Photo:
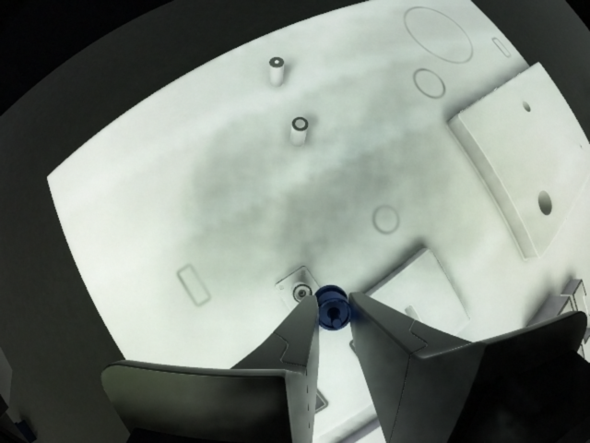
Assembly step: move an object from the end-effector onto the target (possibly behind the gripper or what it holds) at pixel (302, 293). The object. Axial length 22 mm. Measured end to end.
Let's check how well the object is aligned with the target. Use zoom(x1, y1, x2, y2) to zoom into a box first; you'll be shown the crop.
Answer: zoom(250, 250, 370, 370)
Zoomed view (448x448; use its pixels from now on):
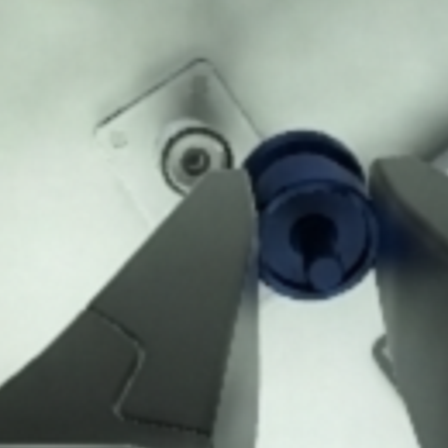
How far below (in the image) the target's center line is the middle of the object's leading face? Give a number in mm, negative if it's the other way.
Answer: 3
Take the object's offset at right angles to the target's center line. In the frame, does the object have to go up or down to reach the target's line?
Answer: It has to go up in the frame.
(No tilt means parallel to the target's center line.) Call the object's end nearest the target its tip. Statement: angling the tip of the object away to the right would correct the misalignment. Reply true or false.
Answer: false
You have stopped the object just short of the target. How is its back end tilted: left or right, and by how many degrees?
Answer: Left, 4°
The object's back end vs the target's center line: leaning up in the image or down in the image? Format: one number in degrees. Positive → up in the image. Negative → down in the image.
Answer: -13
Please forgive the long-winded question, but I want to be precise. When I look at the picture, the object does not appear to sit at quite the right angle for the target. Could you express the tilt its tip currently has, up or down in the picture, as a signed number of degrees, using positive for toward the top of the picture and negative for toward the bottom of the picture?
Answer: +13°
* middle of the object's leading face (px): (299, 190)
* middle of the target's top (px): (197, 163)
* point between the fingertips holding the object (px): (296, 213)
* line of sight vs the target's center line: 8°
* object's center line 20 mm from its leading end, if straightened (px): (339, 216)
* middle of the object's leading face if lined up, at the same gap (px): (201, 168)
